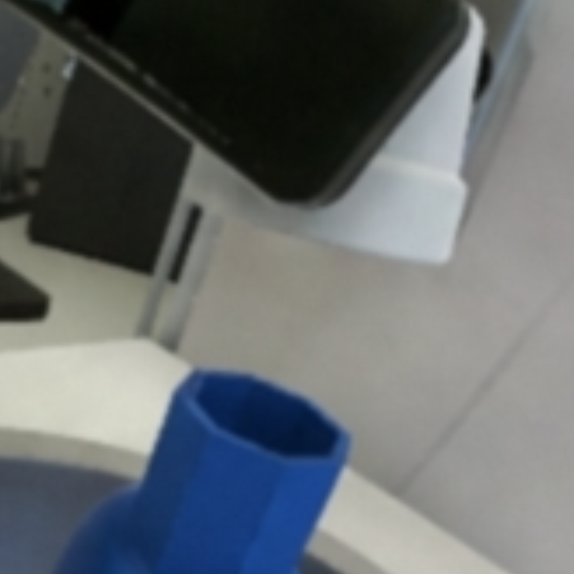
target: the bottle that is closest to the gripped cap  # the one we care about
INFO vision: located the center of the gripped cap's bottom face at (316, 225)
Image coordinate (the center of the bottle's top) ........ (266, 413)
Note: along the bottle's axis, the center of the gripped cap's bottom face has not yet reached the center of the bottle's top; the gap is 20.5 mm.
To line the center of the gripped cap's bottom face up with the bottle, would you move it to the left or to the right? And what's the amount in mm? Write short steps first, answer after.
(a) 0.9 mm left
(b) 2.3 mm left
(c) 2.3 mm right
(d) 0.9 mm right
Bottom at (316, 225), bottle at (266, 413)
Gap along the axis ≈ 20.5 mm
Pushed straight on, it lands at (242, 413)
Its miss has a component of 22.5 px to the left
Scale that way ≈ 9.68 px/mm
Offset = 22.5 / 9.68 = 2.3 mm
So: c
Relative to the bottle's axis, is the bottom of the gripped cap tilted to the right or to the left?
Right
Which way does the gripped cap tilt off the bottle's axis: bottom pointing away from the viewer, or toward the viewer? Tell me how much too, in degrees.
Toward, 1 deg
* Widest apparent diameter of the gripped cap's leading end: 271 px
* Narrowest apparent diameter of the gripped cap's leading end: 30 px
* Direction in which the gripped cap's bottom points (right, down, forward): [-0.20, 0.90, 0.38]
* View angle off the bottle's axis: 68 deg
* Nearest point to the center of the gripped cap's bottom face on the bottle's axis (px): (340, 231)
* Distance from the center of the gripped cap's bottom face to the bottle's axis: 3.4 mm
